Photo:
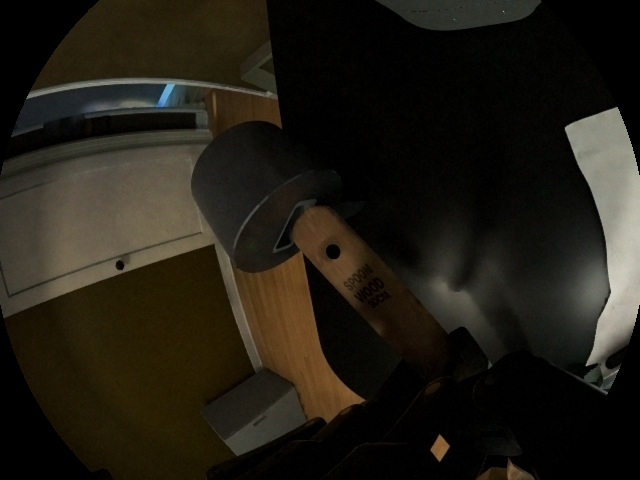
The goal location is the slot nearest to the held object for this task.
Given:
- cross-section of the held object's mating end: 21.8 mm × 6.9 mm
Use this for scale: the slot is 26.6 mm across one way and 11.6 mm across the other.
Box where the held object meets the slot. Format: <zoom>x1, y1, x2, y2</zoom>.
<zoom>240, 160, 470, 390</zoom>
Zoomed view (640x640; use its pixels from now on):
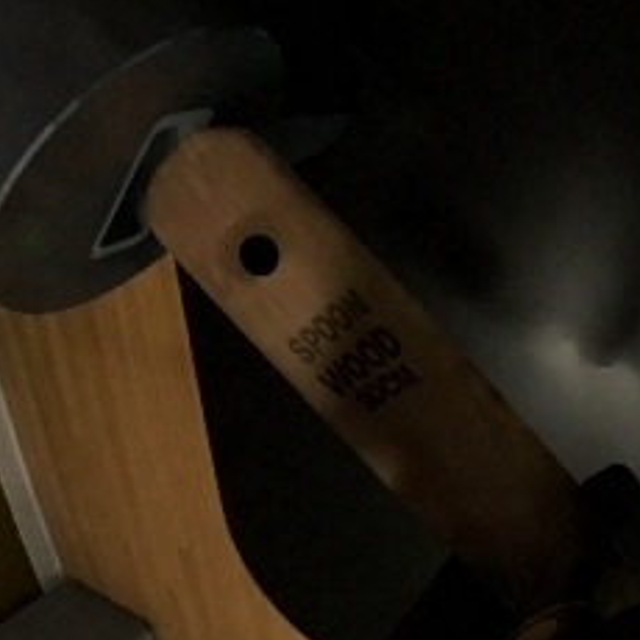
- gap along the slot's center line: 1 mm
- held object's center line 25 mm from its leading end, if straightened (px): (285, 268)
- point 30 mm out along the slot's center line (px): (275, 324)
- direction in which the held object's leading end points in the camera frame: [-0.66, -0.72, 0.21]
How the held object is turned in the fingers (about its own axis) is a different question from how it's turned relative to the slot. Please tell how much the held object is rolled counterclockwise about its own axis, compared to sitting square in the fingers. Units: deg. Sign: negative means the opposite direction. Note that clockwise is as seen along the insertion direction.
-14
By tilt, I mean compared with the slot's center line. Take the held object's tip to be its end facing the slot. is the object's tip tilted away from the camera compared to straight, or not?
no
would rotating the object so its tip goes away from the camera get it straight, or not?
yes
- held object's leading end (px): (174, 153)
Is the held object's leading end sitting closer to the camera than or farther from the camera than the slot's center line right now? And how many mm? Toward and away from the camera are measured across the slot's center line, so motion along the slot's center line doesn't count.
4 mm closer
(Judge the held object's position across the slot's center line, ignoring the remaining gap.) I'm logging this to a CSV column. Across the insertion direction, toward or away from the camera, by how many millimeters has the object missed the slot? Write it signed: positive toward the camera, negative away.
4
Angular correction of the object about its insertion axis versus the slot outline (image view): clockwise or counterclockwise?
counterclockwise
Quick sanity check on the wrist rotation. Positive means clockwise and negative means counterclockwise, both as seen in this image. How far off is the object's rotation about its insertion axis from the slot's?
16°
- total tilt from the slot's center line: 6°
